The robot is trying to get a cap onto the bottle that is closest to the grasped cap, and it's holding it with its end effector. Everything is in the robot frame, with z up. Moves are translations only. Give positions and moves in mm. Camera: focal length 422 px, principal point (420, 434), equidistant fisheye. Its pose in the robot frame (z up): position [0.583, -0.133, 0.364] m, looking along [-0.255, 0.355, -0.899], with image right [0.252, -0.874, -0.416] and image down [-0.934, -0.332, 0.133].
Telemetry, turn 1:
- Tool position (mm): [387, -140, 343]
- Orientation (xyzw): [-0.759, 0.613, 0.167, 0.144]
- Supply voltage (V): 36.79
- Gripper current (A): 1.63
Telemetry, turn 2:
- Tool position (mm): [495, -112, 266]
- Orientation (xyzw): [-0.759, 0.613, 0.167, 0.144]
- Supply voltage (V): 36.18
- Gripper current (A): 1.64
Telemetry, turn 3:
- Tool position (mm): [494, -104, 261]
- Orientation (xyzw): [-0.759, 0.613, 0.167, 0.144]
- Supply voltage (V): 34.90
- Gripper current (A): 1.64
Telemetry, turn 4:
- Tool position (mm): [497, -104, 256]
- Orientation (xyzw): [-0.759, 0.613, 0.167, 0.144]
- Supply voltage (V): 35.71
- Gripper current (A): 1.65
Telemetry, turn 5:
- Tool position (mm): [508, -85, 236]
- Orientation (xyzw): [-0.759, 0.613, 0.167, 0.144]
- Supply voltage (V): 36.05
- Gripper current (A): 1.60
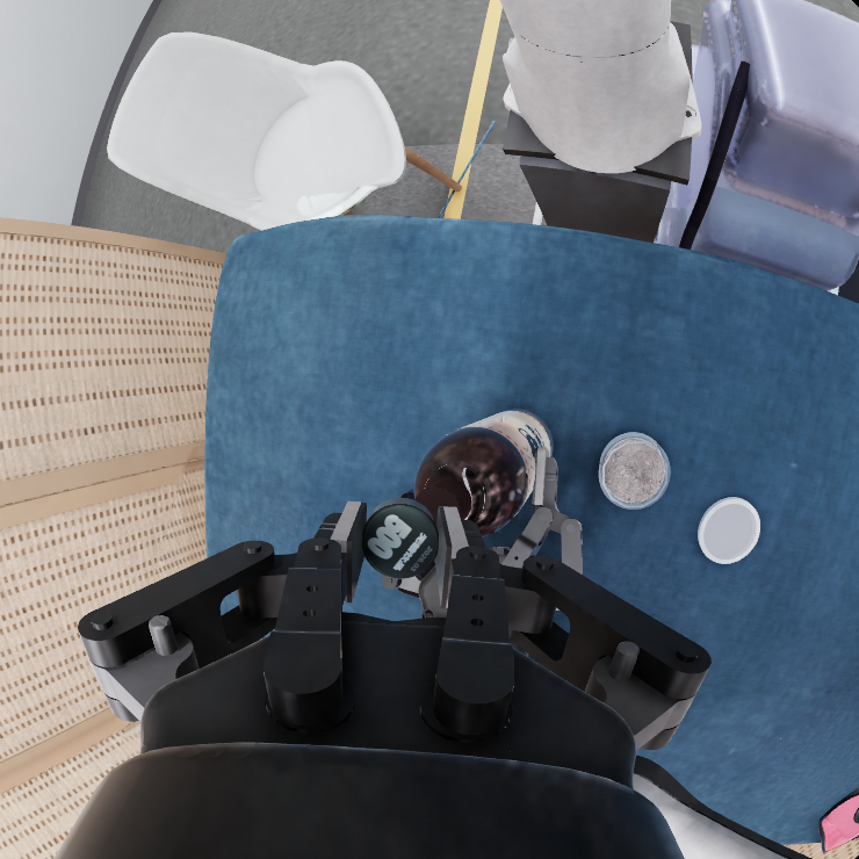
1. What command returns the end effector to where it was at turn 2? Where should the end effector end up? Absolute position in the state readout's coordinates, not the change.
[495, -112, 266]
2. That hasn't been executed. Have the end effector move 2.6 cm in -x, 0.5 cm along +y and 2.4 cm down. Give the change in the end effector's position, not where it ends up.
[-26, 5, -24]
